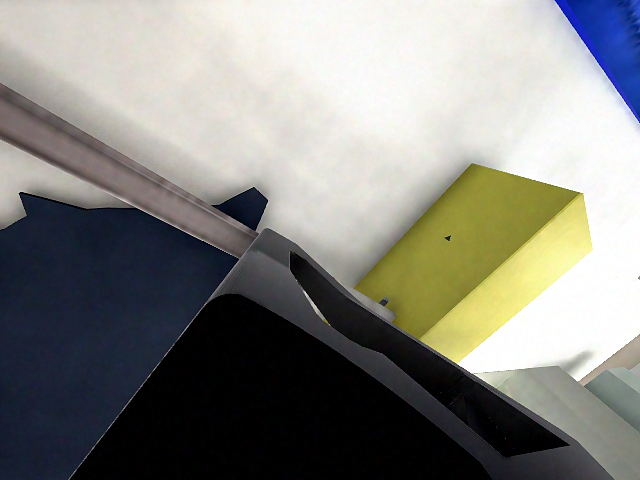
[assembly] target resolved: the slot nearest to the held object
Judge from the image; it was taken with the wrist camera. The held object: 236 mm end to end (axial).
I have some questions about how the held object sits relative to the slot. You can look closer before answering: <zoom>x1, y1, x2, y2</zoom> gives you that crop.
<zoom>330, 290, 430, 390</zoom>
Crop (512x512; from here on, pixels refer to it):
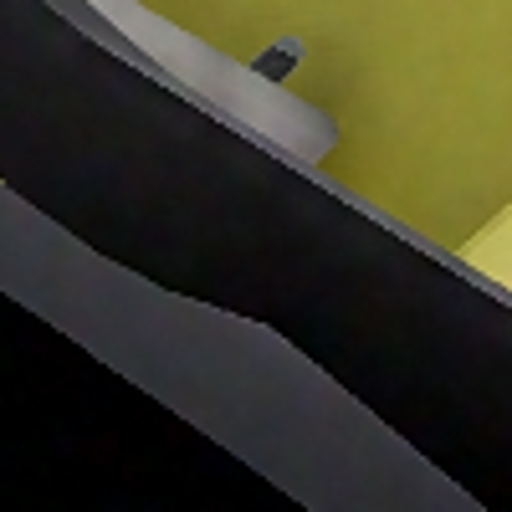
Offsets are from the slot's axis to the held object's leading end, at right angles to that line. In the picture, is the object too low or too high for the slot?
It's too low in the picture.
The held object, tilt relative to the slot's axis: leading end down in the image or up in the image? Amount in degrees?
down, 2°
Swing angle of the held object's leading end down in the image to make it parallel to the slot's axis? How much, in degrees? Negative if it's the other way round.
-2
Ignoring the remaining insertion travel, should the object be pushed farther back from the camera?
Yes.
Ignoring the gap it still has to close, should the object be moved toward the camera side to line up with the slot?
No
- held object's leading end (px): [302, 163]
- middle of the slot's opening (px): [251, 85]
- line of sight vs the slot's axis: 37°
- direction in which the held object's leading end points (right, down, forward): [0.73, 0.49, 0.49]
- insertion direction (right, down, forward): [0.71, 0.45, 0.55]
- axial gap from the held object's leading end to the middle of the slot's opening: 0.3 mm
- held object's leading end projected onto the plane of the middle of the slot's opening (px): [304, 164]
